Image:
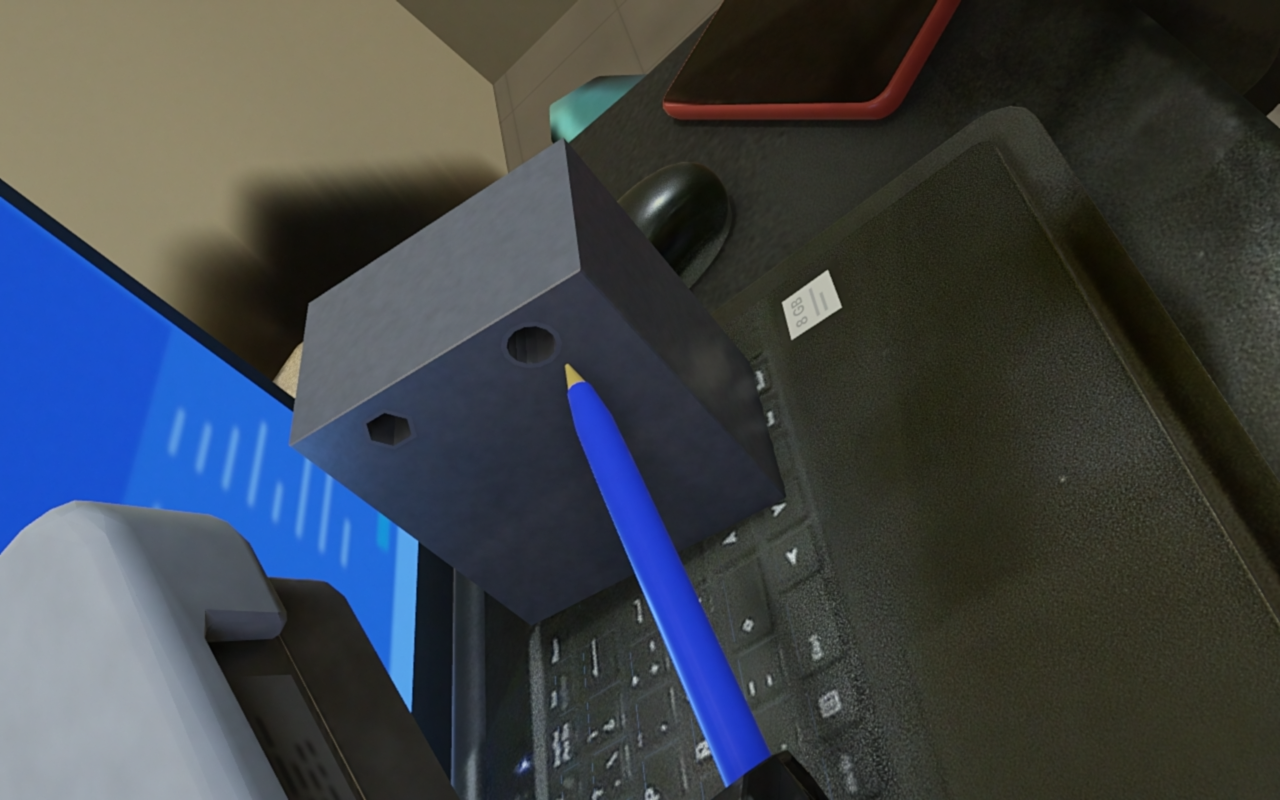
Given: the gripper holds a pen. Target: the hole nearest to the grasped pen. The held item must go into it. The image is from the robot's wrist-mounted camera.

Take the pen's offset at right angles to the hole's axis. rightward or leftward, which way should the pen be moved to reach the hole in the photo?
leftward
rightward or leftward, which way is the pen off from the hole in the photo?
rightward
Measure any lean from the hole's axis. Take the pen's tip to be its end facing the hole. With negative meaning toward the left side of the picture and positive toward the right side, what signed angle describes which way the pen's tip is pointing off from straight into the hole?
-11°
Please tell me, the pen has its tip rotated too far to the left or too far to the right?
Too far to the left.
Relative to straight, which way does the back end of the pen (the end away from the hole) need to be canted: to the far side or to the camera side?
Far side
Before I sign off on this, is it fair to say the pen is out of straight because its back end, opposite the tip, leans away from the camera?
No
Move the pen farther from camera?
Yes
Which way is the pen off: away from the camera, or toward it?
toward
